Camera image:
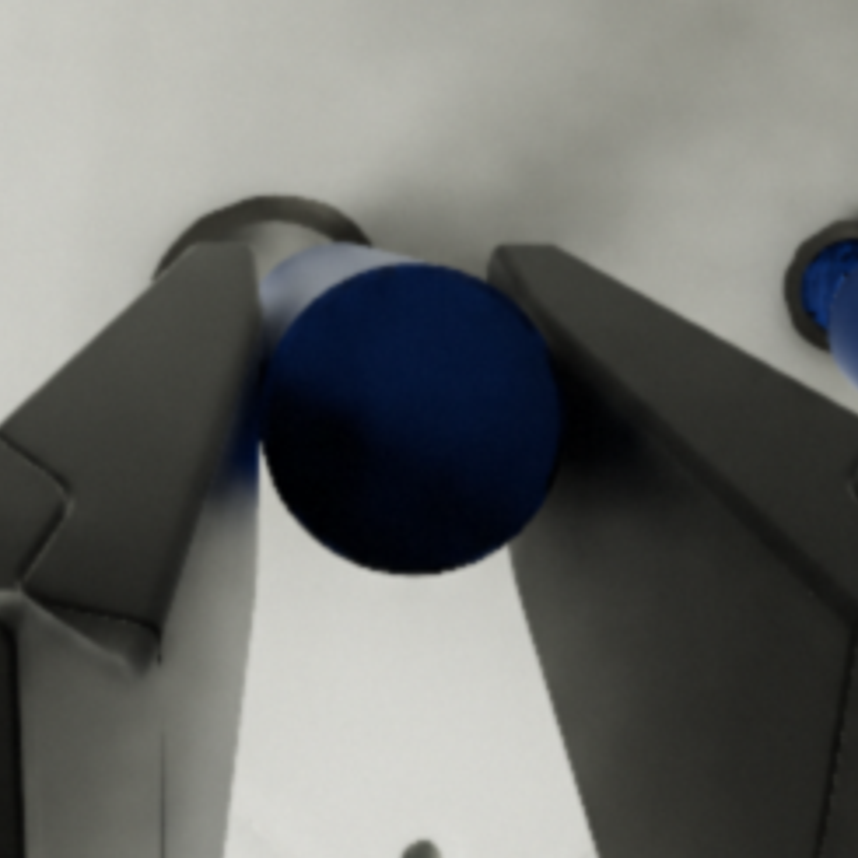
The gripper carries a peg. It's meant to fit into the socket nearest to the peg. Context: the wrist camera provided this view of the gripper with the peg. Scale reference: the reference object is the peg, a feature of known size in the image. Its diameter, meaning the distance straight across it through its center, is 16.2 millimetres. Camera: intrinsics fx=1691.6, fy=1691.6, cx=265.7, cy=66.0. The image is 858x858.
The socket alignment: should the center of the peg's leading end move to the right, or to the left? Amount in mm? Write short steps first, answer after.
Leading end at (339, 343), socket at (271, 322)
Gap along the axis ≈ 4.2 mm
Pushed straight in, it lands at (334, 327)
Its miss has a component of 59.8 px to the right
Scale that way ≈ 12.01 px/mm
Offset = 59.8 / 12.01 = 5.0 mm
Answer: left, 5.0 mm
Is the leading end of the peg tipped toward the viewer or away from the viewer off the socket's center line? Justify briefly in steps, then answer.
Leading end at (339, 343)
30 mm back along its center line: (377, 381)
If it were straight, that would be at (384, 487)
The difference has a component of 99.4 px toward the viewer
At about 15.06 px/mm, that's 99.4 / 15.06 = 6.6 mm
Its rear end leans asin(6.6 / 30) = 13° that way, so its leading end points away from the viewer
Answer: away
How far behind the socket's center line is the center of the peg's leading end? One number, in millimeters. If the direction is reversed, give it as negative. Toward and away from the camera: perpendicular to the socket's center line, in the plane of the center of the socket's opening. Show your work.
Leading end at (339, 343), socket at (271, 322)
Gap along the axis ≈ 4.2 mm
Pushed straight in, it lands at (334, 327)
Its miss has a component of 21.2 px away from the viewer
Scale that way ≈ 11.59 px/mm
Offset = 21.2 / 11.59 = 1.8 mm
Answer: +1.8
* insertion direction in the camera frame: [-0.05, -0.14, 0.99]
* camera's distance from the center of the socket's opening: 14.2 cm
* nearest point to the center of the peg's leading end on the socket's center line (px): (274, 337)
